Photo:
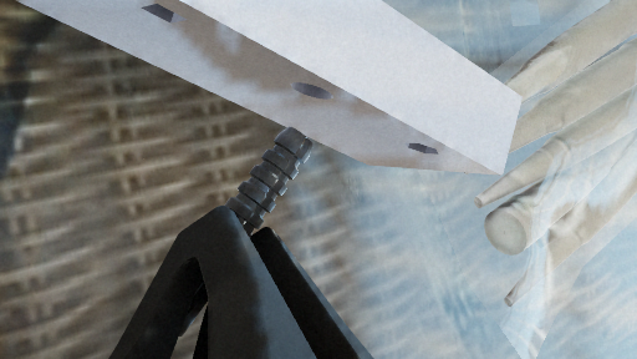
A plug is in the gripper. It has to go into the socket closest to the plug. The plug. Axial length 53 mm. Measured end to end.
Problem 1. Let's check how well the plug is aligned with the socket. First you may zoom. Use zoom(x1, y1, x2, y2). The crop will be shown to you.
zoom(170, 50, 400, 280)
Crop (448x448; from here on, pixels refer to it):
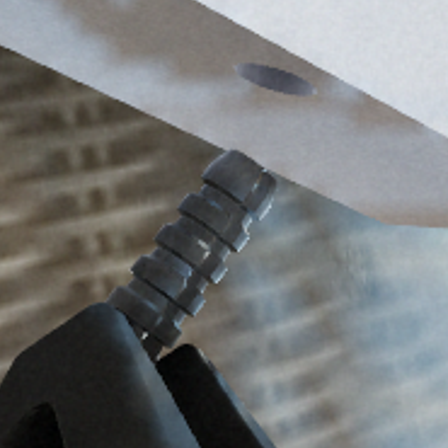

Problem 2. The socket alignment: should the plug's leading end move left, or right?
Left

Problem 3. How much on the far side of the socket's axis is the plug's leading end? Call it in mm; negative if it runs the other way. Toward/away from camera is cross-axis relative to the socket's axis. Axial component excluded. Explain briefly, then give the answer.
Leading end at [255, 165], socket at [275, 79]
Gap along the axis ≈ 9.9 mm
Pushed straight in, it lands at [278, 87]
Its miss has a component of 6.1 px to the far side
Scale that way ≈ 2.13 px/mm
Offset = 6.1 / 2.13 = 2.9 mm
Answer: 2.9
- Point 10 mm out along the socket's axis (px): [251, 159]
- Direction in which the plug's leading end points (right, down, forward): [0.58, -0.80, 0.14]
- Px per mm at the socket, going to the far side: 2.2
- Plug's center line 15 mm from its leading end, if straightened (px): [220, 284]
